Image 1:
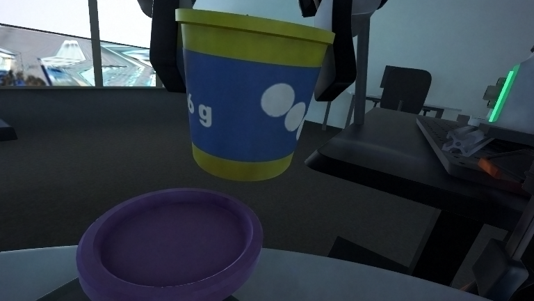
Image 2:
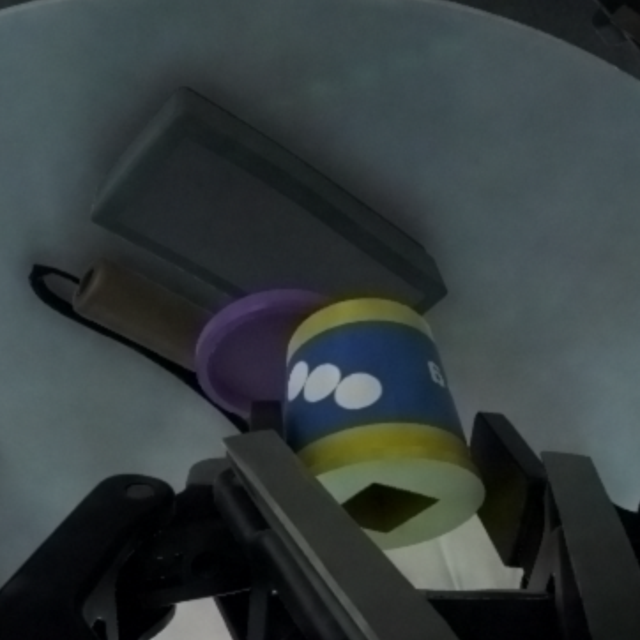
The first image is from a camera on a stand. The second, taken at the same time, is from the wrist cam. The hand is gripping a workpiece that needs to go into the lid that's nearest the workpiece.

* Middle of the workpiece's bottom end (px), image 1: (243,156)
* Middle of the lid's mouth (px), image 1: (181,225)
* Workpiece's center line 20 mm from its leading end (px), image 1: (248,107)
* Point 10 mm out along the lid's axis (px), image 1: (182,196)
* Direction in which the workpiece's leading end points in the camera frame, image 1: [-0.13, 0.90, 0.41]
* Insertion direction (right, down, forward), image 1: [-0.14, 0.94, 0.31]
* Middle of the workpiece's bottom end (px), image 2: (359,345)
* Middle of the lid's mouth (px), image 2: (281,367)
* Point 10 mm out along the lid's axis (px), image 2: (284,392)
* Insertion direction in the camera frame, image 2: [-0.03, -0.77, 0.64]
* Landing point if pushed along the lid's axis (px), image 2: (351,306)
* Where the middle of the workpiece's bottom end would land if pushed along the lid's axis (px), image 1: (238,191)
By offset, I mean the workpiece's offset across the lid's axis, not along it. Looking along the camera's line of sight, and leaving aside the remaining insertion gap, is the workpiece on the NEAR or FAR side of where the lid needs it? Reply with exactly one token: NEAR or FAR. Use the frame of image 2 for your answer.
NEAR
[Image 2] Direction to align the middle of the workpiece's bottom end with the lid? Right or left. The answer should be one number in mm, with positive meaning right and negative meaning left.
-22.4
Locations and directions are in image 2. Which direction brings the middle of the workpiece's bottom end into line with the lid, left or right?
Left
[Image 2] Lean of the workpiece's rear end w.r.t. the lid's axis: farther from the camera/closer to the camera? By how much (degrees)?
6° farther
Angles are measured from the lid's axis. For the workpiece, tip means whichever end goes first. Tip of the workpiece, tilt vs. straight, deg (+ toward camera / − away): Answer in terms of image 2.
6°
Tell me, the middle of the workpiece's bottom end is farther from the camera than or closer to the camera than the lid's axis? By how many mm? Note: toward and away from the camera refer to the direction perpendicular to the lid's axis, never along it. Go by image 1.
23.3 mm farther
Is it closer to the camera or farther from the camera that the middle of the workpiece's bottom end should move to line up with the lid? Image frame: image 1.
Closer
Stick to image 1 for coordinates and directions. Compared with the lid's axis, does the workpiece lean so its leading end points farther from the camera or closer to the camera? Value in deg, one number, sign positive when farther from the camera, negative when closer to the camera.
6
